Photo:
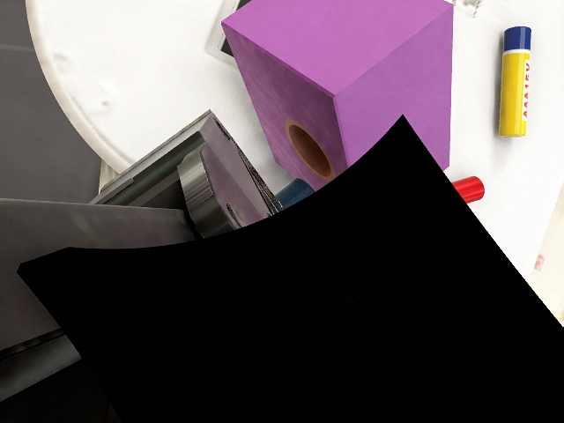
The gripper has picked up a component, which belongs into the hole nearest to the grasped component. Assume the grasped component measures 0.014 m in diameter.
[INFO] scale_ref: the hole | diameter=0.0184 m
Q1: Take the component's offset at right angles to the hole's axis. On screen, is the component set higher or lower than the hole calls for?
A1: lower
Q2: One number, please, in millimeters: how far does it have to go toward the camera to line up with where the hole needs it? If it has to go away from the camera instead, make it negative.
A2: +6.9 mm
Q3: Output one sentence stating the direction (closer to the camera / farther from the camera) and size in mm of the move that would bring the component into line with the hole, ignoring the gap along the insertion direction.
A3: Move it 6.9 mm closer to the camera.
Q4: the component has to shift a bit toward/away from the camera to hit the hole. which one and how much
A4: toward, 6.9 mm
